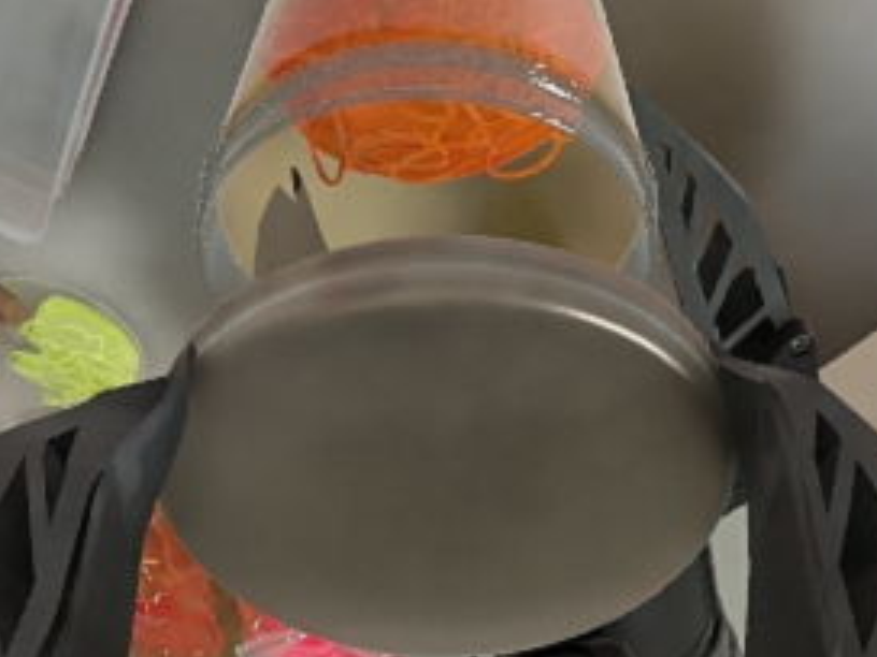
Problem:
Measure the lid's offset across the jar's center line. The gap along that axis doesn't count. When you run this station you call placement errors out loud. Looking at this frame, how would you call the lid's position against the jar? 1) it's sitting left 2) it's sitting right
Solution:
2
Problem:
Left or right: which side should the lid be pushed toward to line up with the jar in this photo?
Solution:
left
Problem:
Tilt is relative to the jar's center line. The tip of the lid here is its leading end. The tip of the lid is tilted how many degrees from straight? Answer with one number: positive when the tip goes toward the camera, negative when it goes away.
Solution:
-15°
